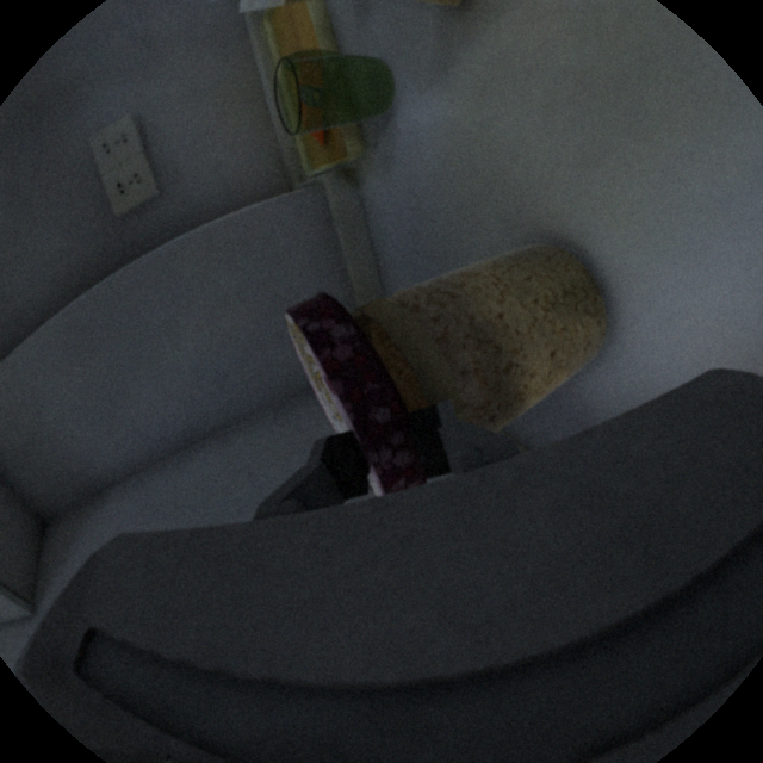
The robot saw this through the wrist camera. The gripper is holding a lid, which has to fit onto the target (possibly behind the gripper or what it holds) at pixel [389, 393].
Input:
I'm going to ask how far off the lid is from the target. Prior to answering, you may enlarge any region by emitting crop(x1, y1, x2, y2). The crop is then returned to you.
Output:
crop(260, 180, 610, 530)
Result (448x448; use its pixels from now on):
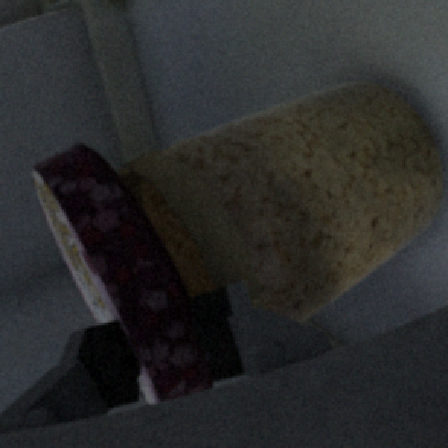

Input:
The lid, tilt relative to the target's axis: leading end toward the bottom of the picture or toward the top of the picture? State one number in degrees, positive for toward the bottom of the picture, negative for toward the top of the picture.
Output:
-1
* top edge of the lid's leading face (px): (73, 154)
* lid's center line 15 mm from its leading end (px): (99, 292)
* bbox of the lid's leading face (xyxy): [72, 141, 216, 394]
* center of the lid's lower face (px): (135, 273)
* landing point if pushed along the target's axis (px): (167, 256)
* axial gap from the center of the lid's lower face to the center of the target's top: 14.1 mm
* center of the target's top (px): (165, 273)
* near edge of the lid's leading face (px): (170, 251)

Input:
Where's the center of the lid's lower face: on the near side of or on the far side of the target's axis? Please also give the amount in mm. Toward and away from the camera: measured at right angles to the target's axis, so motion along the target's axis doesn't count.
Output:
Can't tell exactly from this view: probably between 19.0 mm to the near side and 9.0 mm to the near side. I'd look again from closer, or from another side.
